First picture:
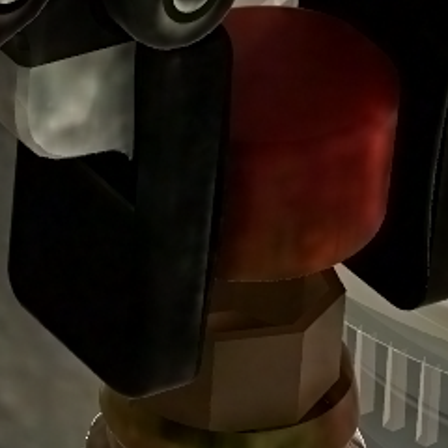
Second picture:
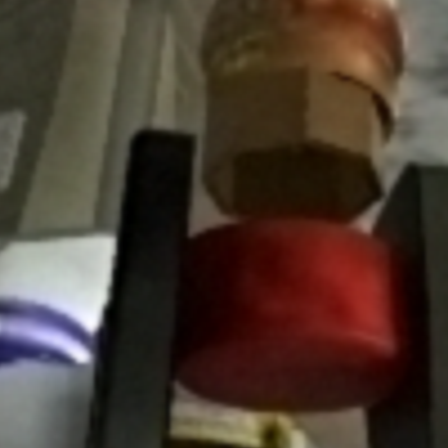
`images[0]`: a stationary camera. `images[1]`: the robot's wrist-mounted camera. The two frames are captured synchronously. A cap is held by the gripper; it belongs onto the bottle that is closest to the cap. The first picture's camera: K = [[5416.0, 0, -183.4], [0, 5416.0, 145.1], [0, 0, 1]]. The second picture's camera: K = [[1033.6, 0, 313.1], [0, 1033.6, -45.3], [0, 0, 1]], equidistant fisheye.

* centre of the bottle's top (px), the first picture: [227, 277]
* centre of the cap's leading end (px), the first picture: [251, 203]
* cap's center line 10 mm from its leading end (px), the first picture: [257, 107]
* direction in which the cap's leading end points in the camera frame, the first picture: [-0.01, 0.85, 0.53]
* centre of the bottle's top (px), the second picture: [292, 188]
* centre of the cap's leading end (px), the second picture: [285, 271]
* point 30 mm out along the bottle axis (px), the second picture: [284, 438]
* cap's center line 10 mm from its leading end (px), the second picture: [280, 353]
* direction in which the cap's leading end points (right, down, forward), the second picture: [0.03, -0.70, 0.71]
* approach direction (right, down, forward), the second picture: [0.02, -0.70, 0.71]
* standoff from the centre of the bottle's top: 9.4 mm
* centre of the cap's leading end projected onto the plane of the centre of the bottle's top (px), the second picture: [287, 200]
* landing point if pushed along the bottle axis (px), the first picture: [245, 292]
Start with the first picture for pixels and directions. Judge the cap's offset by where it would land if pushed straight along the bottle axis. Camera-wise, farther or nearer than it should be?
Nearer
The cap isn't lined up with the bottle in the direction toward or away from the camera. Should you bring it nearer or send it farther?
Farther
